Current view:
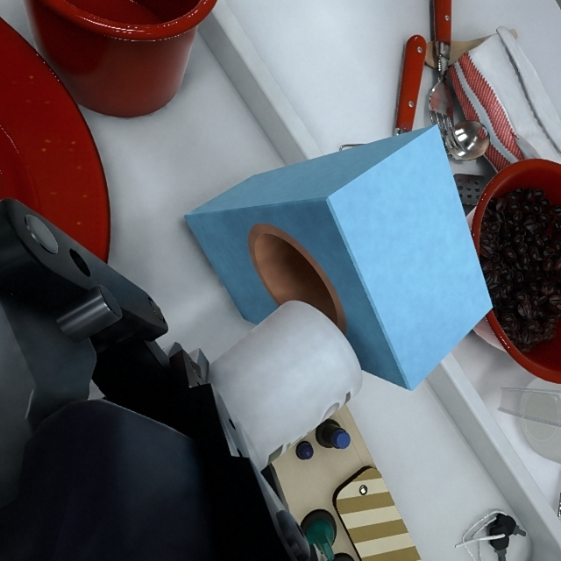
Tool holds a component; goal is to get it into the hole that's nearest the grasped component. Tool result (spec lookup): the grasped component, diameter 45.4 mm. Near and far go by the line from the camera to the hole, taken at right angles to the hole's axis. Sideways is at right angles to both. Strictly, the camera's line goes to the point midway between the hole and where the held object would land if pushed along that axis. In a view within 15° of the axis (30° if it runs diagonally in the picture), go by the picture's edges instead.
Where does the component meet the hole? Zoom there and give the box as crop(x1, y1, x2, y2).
crop(150, 160, 480, 490)
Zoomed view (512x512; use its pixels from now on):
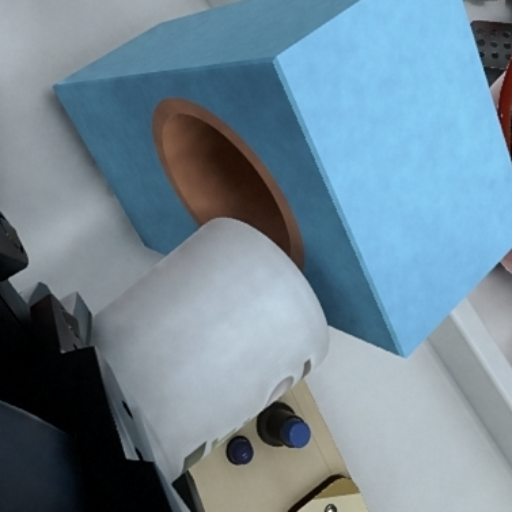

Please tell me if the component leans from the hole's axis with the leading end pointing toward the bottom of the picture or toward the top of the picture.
down

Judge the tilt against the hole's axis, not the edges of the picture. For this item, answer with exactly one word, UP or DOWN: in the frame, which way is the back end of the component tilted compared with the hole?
UP

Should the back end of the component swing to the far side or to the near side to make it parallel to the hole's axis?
far side

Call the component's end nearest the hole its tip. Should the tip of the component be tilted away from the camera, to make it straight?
No

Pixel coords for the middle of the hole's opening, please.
(222, 195)

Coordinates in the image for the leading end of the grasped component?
(260, 292)

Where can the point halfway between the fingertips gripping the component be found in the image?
(98, 403)

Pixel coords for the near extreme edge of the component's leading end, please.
(300, 270)

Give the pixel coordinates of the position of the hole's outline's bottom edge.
(281, 269)

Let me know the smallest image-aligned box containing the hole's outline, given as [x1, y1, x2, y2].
[162, 113, 290, 271]

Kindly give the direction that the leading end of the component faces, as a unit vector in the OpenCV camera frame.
[0.74, -0.48, 0.48]

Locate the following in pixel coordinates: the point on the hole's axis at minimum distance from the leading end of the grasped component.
(203, 208)

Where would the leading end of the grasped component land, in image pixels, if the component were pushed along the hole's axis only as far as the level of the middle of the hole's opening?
(277, 278)

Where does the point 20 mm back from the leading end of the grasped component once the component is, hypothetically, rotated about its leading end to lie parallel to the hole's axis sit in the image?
(202, 342)

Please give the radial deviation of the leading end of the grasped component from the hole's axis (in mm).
26
